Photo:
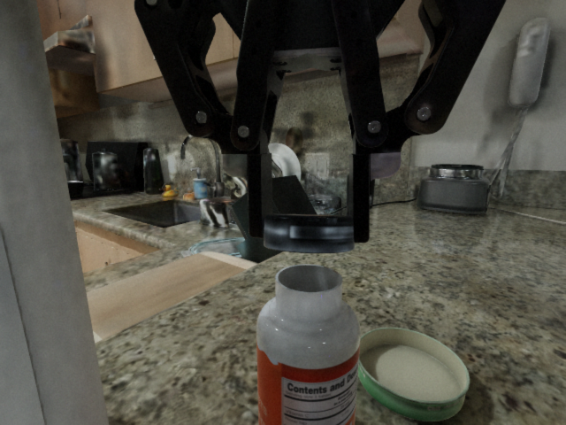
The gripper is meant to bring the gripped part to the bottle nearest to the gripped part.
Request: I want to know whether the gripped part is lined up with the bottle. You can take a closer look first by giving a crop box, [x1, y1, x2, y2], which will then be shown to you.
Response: [250, 140, 410, 300]
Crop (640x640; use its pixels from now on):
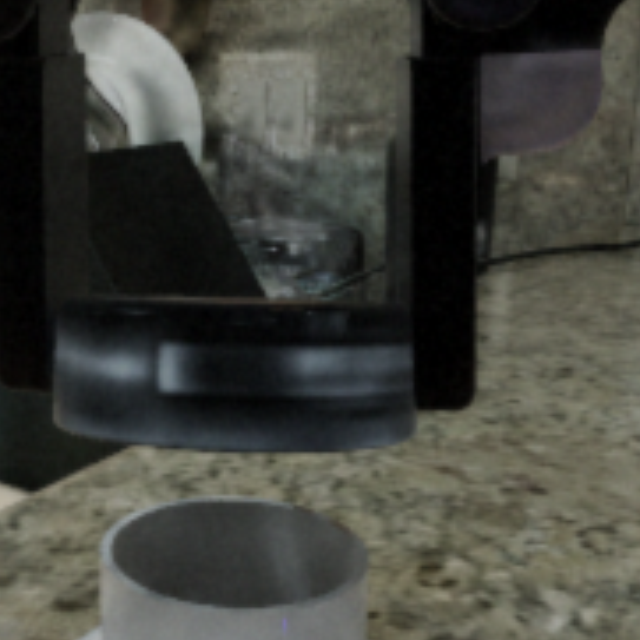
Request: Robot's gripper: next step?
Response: Tilt the gripped part's upper end 12.0° nearer to the camera, pivoting on its leading end. Move the gripped part 3.6 mm further from the camera. Then slide it straight on.
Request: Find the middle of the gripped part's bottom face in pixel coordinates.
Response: [232, 427]
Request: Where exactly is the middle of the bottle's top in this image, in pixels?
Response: [233, 548]
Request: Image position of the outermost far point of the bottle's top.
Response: [234, 496]
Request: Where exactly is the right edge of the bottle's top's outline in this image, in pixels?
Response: [370, 554]
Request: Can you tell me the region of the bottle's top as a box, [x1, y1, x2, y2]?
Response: [100, 496, 370, 613]
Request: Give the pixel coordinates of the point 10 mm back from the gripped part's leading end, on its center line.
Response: [234, 338]
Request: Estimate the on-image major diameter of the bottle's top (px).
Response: 270
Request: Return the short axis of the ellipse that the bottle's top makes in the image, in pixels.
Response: 117
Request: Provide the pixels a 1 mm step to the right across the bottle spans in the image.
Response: 8.5
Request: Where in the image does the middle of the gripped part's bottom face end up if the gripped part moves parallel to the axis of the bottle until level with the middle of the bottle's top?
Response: [229, 561]
